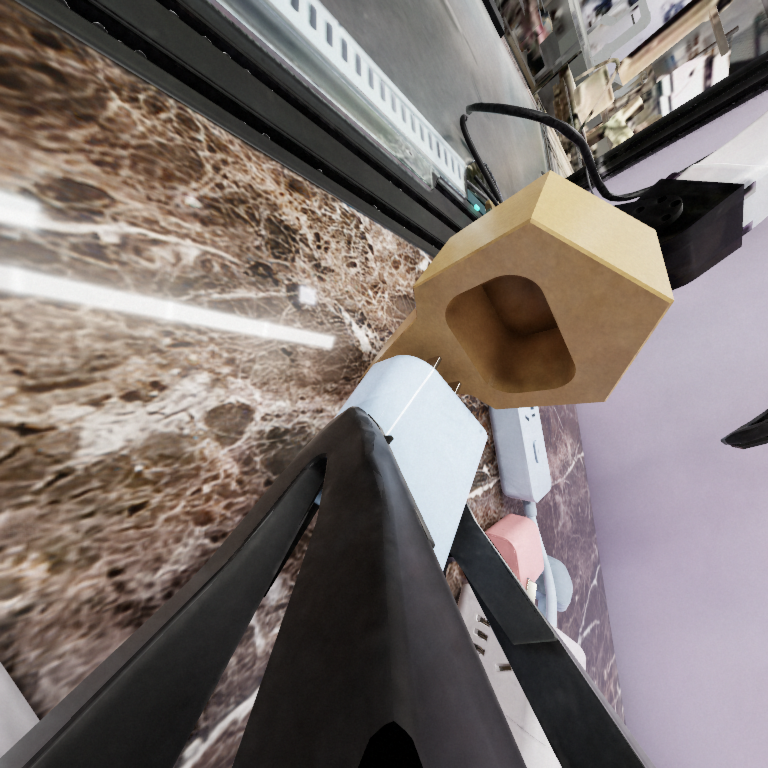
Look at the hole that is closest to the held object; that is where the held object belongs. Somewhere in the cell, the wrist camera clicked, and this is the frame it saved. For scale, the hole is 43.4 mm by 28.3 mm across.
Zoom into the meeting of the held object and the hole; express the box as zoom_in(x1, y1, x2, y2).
zoom_in(270, 200, 610, 540)
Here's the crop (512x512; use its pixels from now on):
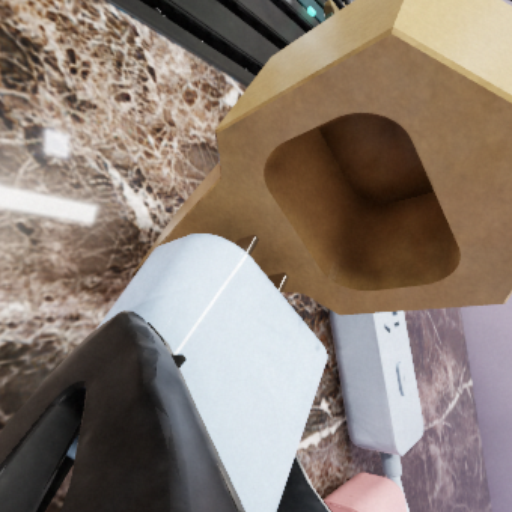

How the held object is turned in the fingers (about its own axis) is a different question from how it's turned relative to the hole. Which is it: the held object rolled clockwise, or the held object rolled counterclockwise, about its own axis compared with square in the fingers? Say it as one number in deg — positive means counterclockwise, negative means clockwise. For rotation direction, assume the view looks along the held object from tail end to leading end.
+4

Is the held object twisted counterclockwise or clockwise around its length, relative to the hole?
counterclockwise

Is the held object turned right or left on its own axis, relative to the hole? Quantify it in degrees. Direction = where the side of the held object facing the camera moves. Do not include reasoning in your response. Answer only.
left, 3°

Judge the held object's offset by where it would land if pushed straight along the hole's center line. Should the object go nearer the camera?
Yes

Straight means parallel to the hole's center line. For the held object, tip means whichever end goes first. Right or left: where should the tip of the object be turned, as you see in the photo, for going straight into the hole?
left

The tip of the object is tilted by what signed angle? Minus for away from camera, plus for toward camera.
+2°

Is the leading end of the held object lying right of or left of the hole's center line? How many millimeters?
left, 15 mm
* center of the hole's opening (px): [357, 217]
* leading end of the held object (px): [263, 257]
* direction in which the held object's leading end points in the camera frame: [0.48, -0.72, 0.50]

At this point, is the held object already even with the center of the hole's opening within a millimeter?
no
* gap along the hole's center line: 7 mm
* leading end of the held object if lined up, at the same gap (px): [350, 240]
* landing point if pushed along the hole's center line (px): [272, 237]
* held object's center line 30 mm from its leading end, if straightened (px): [213, 362]
